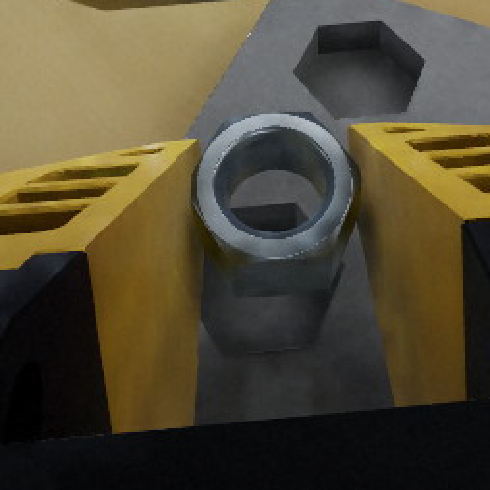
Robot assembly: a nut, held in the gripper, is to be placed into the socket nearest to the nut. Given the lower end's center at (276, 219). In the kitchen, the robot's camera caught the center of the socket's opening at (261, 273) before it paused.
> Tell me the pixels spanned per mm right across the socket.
6.1
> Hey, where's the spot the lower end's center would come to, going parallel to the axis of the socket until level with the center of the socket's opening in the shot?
(280, 273)
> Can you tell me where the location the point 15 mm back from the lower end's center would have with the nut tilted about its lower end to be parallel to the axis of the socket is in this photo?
(271, 164)
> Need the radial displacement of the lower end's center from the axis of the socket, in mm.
3 mm
